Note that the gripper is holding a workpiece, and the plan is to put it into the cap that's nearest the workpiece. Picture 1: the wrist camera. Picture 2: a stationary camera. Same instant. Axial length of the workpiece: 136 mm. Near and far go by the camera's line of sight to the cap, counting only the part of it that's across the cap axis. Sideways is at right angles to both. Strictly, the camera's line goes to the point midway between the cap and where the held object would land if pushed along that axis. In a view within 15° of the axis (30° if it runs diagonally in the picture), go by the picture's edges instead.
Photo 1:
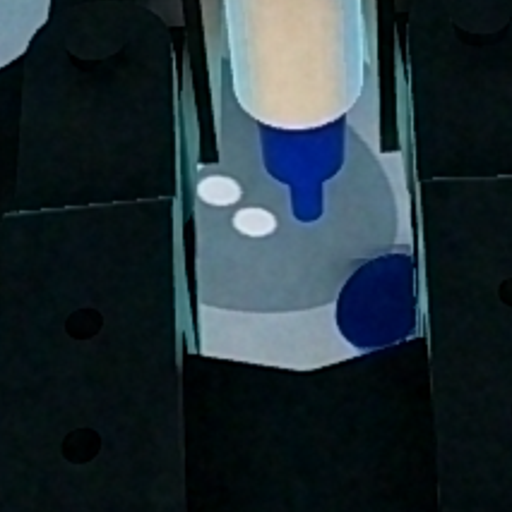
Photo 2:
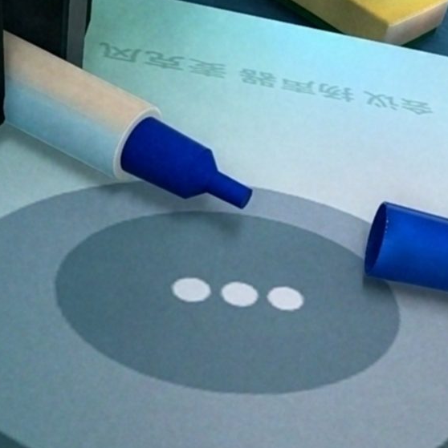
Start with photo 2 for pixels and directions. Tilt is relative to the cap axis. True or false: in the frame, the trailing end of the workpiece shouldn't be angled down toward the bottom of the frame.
False
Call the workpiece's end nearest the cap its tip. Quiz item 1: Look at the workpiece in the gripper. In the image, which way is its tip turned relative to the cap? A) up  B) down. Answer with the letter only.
B
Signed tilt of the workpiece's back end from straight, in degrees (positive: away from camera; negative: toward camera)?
+18°
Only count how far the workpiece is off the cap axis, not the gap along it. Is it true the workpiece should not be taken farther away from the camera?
No
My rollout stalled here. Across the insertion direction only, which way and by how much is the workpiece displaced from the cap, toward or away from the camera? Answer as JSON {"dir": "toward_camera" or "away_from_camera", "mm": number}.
{"dir": "toward_camera", "mm": 1.3}
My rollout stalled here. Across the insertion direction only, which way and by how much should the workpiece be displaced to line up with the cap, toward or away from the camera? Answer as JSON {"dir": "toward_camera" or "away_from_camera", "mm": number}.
{"dir": "away_from_camera", "mm": 1.3}
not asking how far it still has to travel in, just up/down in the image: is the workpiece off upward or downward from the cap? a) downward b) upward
b
